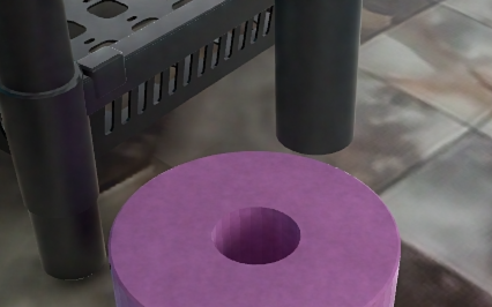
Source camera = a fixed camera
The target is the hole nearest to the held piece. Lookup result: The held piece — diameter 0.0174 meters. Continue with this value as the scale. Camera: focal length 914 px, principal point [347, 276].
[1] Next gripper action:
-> Shift the held piece 13.3 mm to the left and 3.5 mm further from the camera. Then slide it straight in.
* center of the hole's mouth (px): [256, 234]
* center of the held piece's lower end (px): [314, 132]
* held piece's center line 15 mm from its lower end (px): [316, 72]
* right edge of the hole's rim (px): [300, 235]
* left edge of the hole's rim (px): [211, 234]
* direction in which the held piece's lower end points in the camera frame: [-0.05, 0.73, 0.68]
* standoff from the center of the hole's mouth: 33.6 mm
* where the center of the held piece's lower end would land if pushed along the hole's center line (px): [310, 245]
